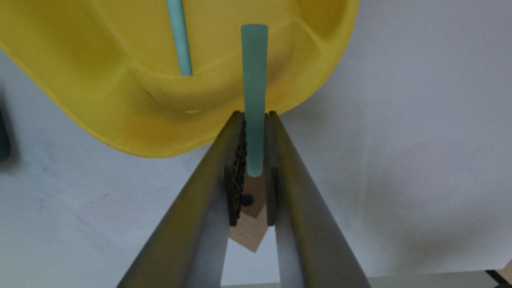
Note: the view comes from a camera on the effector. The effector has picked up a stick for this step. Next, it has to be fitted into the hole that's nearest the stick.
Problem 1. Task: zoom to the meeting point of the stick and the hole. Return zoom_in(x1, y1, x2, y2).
zoom_in(200, 110, 350, 260)
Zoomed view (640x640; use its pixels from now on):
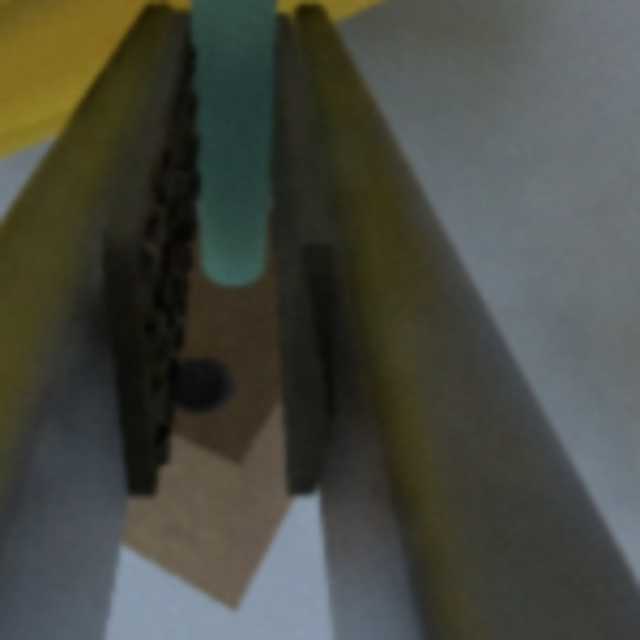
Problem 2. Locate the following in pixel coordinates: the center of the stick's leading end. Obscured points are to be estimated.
(233, 266)
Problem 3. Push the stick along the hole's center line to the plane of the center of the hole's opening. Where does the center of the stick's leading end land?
(231, 419)
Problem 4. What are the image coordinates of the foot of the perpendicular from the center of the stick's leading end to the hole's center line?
(194, 235)
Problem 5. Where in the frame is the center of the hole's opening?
(197, 384)
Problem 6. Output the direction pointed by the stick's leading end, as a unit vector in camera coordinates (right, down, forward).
[0.00, 0.87, 0.49]
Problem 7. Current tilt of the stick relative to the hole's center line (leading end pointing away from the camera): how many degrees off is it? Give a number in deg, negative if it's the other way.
2.0
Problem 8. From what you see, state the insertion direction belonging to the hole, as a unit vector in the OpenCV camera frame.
[-0.01, 0.89, 0.46]
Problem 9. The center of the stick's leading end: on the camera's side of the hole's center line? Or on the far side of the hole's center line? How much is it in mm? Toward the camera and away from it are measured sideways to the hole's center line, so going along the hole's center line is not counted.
Camera's side, 7.7 mm
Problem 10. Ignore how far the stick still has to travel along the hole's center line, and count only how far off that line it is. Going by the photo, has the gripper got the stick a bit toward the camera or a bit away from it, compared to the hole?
A bit toward the camera, 7.7 mm.
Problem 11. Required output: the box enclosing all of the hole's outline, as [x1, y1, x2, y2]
[166, 361, 227, 409]
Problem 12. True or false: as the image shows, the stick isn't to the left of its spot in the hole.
True
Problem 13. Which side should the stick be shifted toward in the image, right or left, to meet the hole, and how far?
Left, 5.8 mm
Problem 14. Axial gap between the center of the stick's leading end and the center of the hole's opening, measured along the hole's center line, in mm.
31.6 mm
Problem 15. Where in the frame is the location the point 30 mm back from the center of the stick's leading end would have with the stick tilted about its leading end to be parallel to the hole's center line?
(236, 71)
